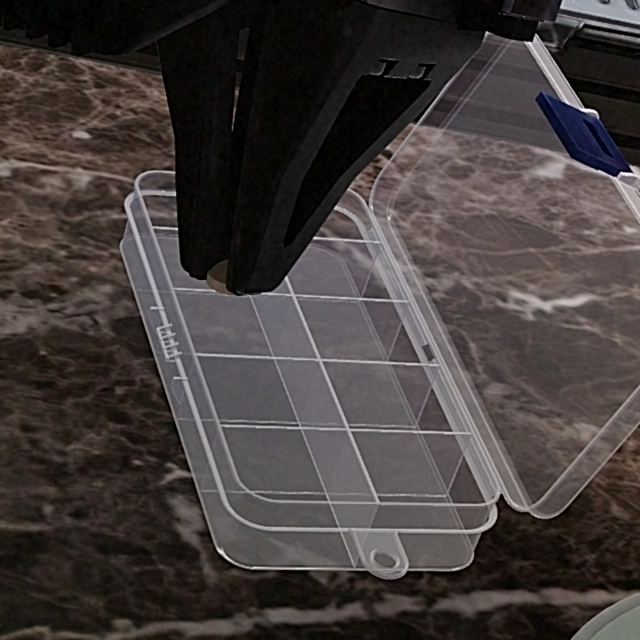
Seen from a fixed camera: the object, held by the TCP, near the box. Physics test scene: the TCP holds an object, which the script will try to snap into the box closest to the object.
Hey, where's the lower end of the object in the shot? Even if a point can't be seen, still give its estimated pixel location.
(230, 288)
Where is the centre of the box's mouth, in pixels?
(245, 323)
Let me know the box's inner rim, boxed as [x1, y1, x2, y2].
[173, 289, 318, 358]
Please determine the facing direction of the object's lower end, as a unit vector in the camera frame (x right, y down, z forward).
[-0.13, 0.85, 0.51]
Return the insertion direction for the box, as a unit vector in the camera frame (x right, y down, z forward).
[-0.26, 0.79, 0.56]
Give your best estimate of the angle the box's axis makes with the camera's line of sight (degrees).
55°
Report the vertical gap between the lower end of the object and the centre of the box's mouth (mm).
5 mm
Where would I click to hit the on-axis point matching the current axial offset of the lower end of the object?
(250, 307)
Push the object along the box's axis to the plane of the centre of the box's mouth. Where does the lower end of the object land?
(225, 304)
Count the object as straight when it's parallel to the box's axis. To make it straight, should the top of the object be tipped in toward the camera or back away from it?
It should be tipped 4 degrees in toward the camera.
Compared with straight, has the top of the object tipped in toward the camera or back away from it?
It has tipped 4 degrees back away from the camera.
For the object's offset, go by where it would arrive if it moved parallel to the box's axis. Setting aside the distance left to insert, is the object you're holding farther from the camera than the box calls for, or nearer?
Farther
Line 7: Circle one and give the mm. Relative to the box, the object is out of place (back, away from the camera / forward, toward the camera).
Back, away from the camera, 6 mm
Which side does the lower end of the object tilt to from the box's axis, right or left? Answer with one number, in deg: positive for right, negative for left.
8
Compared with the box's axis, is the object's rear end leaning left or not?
yes
